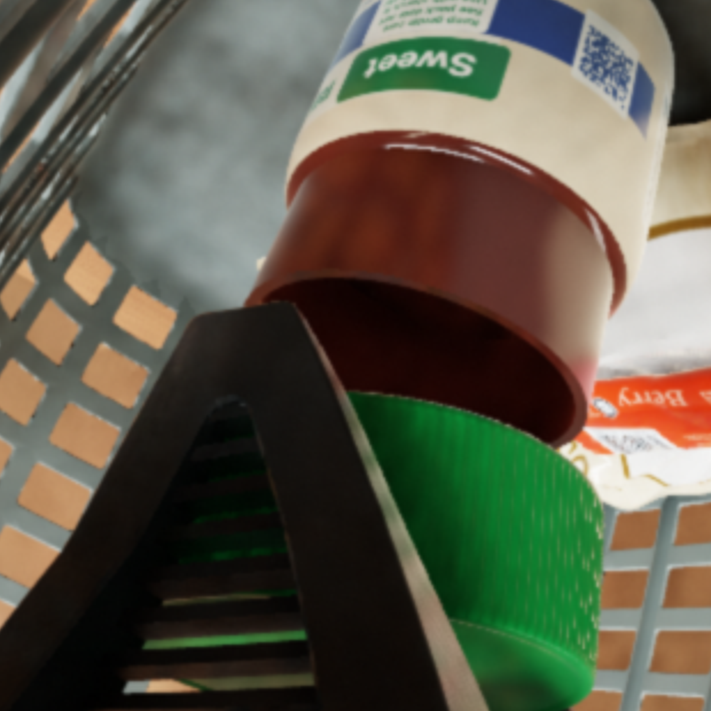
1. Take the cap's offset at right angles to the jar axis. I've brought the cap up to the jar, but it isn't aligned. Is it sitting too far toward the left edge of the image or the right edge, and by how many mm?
The right edge, 1 mm

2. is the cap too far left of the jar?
no

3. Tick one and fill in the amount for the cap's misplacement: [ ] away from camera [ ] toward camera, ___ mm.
Toward camera, 8 mm

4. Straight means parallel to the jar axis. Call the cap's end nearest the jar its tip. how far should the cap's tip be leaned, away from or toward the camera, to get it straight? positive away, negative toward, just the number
-8°

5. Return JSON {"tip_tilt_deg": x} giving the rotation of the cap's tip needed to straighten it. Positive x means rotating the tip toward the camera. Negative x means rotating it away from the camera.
{"tip_tilt_deg": 8}

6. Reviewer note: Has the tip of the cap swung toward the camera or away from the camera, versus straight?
The tip has swung 8° away from the camera.

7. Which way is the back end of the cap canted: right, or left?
It's canted right.
